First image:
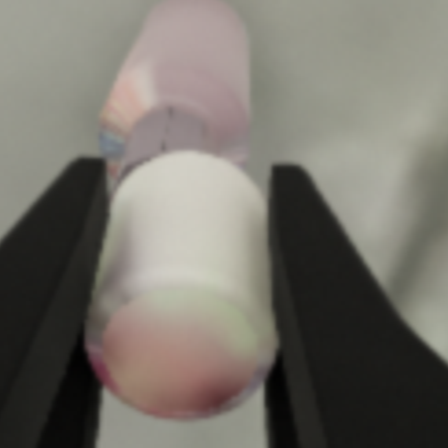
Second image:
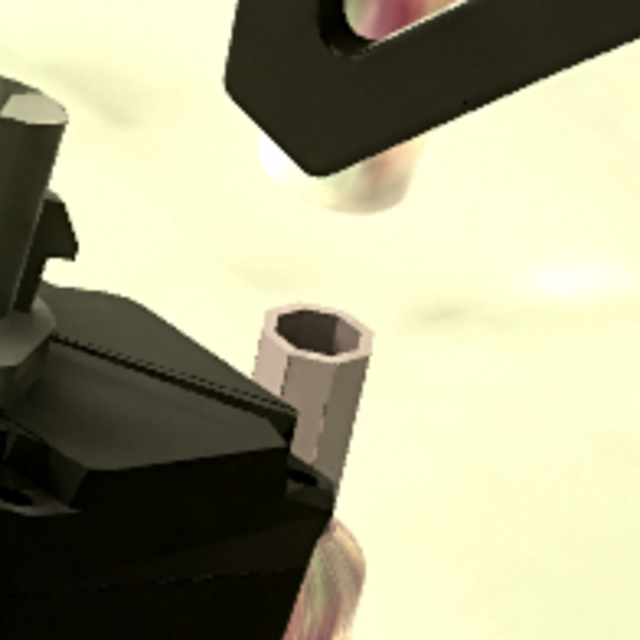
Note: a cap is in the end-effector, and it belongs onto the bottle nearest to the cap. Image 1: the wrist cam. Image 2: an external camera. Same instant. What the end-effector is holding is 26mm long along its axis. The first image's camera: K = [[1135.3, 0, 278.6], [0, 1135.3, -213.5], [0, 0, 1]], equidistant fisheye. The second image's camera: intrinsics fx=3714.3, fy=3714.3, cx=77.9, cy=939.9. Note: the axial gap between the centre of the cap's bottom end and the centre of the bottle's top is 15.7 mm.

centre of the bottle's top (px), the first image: [161, 203]
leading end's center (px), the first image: [189, 217]
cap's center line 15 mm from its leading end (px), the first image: [184, 289]
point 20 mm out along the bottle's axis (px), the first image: [148, 265]
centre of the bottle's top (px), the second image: [318, 332]
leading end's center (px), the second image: [330, 174]
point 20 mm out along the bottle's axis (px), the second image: [355, 164]
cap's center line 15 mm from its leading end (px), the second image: [376, 51]
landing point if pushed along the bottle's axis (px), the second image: [302, 304]
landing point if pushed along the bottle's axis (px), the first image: [194, 173]
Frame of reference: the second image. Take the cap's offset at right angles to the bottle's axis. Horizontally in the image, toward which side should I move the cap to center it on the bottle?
The right.
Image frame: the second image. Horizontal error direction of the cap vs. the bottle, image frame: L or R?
L
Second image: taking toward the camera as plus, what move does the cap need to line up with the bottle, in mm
+5.2 mm
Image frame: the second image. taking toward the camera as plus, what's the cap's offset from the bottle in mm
-5.2 mm
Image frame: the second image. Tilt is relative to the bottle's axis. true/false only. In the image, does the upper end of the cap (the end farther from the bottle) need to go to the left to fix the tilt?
true
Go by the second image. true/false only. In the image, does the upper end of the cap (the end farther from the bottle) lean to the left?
false
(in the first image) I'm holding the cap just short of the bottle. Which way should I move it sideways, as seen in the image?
Left.
